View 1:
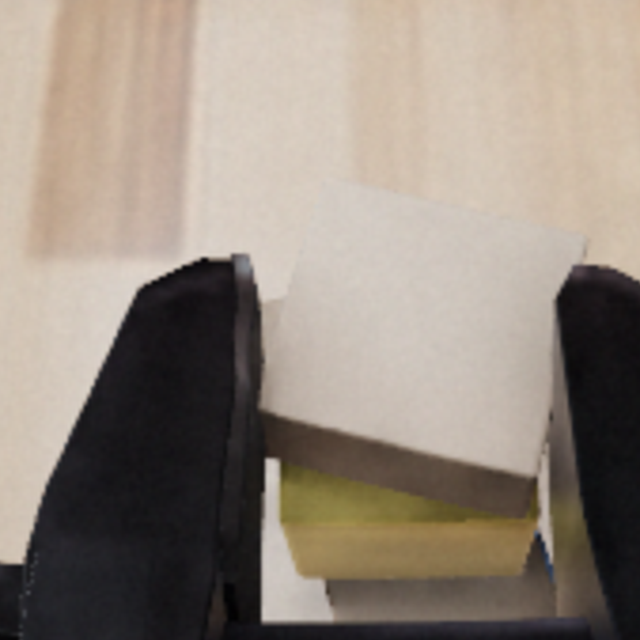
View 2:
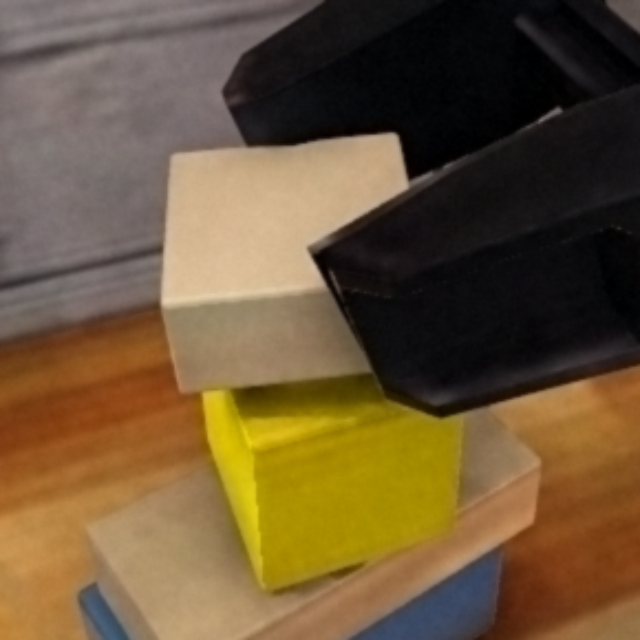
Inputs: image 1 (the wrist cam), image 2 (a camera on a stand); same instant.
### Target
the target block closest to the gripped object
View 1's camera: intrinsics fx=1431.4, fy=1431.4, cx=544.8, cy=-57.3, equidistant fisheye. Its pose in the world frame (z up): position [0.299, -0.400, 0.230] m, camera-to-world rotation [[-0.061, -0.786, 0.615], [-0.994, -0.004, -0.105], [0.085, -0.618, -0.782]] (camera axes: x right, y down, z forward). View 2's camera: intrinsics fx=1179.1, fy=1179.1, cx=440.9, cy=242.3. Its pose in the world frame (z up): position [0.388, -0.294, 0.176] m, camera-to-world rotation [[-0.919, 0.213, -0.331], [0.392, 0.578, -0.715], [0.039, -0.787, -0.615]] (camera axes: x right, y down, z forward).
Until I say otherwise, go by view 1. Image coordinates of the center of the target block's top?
(406, 408)
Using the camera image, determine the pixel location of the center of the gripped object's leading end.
(421, 374)
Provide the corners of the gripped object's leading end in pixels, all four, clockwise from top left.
(329, 235), (575, 292), (525, 523), (257, 457)
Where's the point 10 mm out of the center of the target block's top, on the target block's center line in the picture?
(406, 378)
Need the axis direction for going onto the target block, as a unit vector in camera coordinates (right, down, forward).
[-0.08, 0.62, 0.78]
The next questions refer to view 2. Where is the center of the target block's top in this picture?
(323, 336)
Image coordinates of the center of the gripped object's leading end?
(300, 300)
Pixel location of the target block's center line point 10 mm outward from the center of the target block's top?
(321, 276)
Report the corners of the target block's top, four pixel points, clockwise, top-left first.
(187, 291), (383, 246), (469, 386), (248, 447)
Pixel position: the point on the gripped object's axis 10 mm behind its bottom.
(293, 236)
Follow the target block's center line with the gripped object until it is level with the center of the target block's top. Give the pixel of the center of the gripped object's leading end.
(302, 332)
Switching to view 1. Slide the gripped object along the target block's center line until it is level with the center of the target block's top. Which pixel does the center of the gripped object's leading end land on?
(421, 390)
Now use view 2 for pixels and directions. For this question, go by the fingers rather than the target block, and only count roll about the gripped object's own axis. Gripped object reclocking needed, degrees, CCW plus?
+14°
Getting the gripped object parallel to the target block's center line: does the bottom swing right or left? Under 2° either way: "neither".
left
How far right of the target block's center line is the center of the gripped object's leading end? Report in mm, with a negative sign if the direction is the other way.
-3
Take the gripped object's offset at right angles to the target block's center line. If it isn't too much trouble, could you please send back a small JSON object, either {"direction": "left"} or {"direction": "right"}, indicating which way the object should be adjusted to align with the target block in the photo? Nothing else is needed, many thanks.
{"direction": "right"}
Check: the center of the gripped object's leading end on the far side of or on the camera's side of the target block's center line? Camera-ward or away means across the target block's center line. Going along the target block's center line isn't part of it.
far side
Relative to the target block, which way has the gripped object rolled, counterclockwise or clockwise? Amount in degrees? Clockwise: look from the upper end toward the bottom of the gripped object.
clockwise, 15°
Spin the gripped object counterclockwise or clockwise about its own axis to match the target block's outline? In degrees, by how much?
counterclockwise, 15°
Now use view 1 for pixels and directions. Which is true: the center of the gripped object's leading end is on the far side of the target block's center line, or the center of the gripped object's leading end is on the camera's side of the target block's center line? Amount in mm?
far side, 2 mm
